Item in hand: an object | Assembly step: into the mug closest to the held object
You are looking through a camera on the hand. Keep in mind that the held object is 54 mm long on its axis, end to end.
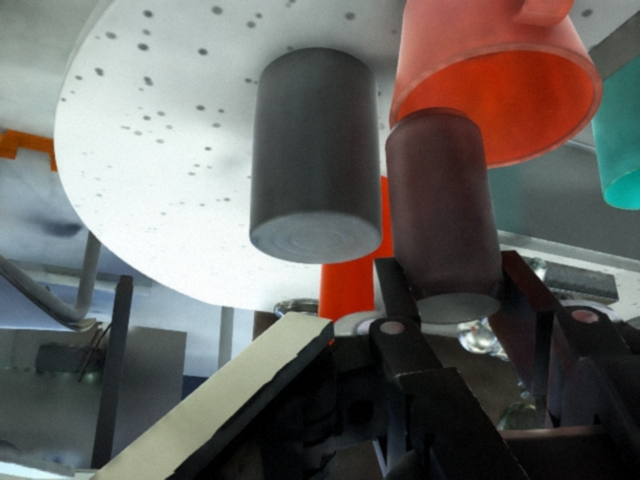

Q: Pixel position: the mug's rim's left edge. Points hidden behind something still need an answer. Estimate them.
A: (398, 131)
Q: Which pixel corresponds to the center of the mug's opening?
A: (492, 116)
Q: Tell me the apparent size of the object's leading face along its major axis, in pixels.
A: 87 px
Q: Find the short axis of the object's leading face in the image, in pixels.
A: 50 px
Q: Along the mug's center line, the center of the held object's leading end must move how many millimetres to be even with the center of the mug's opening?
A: 2 mm
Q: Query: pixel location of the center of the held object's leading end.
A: (431, 132)
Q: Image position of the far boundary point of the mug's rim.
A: (494, 165)
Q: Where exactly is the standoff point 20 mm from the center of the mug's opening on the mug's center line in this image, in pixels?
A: (501, 177)
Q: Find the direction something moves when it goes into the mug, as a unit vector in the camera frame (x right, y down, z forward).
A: [0.00, -0.91, 0.42]
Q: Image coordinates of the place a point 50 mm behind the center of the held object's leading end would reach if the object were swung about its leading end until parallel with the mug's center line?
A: (446, 296)
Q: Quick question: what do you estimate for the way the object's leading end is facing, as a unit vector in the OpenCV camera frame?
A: [-0.02, -0.90, 0.44]
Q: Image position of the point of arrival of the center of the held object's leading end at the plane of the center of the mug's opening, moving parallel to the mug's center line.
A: (431, 126)
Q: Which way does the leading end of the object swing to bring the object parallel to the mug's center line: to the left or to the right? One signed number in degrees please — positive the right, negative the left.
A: 1.2
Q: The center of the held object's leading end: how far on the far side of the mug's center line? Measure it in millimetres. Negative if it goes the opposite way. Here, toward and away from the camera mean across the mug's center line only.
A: 0
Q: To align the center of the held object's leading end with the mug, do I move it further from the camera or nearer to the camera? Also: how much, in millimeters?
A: 0 mm
